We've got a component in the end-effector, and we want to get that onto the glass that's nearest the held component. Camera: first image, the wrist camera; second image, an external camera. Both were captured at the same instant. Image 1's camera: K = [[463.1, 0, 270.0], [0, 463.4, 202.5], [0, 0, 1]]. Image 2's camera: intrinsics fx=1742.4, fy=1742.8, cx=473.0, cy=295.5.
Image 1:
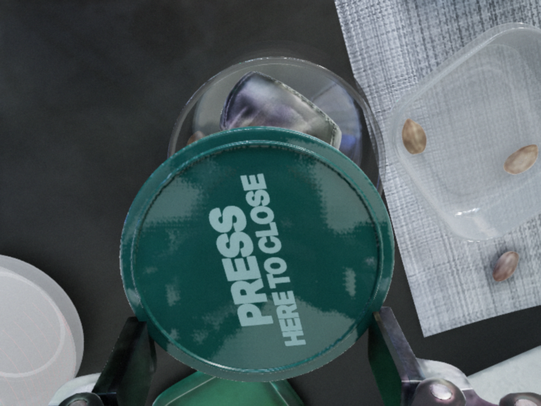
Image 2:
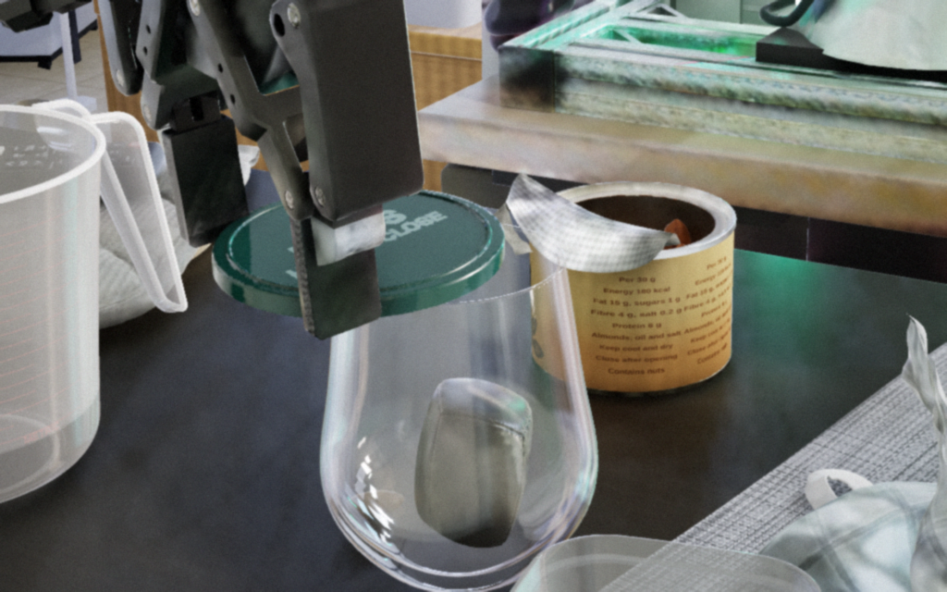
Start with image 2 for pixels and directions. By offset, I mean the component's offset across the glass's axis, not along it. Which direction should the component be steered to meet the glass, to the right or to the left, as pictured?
It should be steered to the right.
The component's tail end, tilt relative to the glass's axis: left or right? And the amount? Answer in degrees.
0°
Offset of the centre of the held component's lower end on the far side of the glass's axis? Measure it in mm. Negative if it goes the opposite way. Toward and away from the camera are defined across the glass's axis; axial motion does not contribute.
-8.3
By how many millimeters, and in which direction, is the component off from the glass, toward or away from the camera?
8.3 mm toward the camera
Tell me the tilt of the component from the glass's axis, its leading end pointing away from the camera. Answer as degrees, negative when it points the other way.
+2
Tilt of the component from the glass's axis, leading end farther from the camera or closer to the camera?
farther
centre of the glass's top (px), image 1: (275, 171)
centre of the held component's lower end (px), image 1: (257, 259)
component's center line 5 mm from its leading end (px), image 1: (257, 266)
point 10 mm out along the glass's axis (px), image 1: (275, 177)
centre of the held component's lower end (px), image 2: (359, 257)
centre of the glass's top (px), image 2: (450, 259)
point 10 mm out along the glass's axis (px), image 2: (449, 229)
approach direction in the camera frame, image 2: [0.03, 0.92, 0.39]
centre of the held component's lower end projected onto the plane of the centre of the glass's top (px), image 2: (360, 274)
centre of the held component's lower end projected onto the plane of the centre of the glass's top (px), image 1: (258, 253)
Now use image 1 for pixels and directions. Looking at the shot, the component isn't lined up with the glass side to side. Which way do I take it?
Right
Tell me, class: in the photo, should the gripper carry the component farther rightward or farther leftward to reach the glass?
It should carry it farther rightward.
